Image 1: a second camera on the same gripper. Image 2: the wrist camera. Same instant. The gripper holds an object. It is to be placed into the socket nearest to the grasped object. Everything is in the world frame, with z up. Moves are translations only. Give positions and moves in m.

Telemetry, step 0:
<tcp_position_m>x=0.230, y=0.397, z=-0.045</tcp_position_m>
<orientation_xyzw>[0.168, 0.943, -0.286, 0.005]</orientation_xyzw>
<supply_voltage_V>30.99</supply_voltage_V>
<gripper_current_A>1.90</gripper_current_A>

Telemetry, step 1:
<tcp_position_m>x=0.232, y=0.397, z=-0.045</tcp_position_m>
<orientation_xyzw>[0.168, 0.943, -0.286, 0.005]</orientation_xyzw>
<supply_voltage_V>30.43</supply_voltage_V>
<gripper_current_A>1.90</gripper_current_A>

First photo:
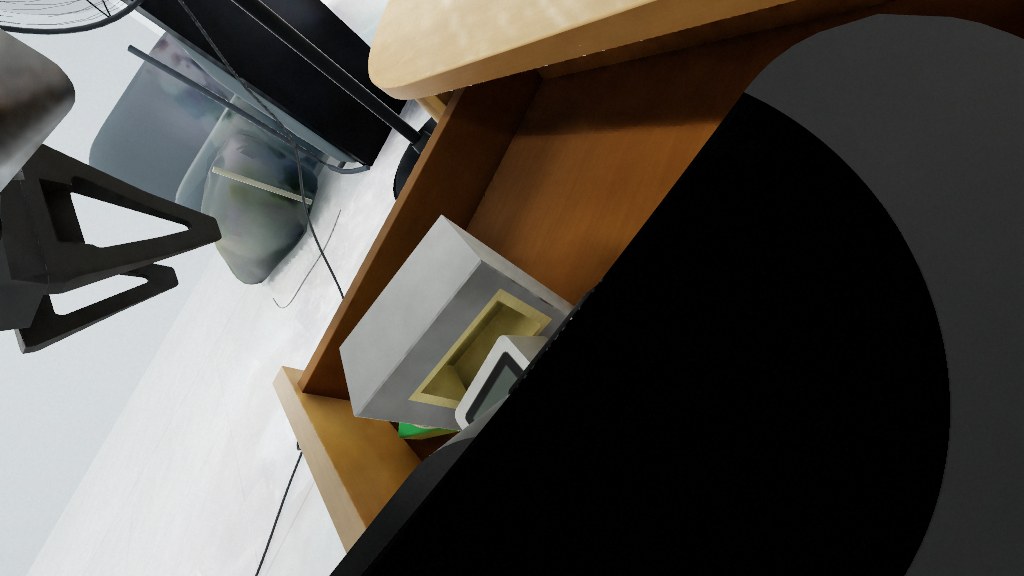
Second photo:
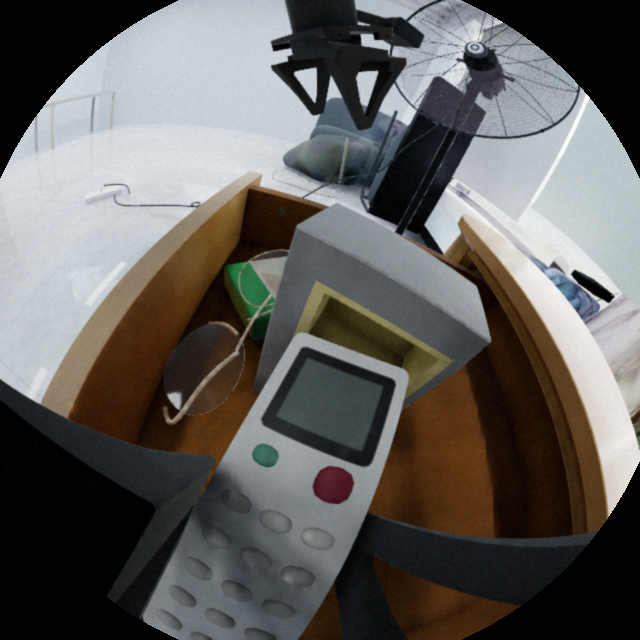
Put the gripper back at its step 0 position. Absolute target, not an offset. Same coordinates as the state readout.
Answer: x=0.230, y=0.397, z=-0.045
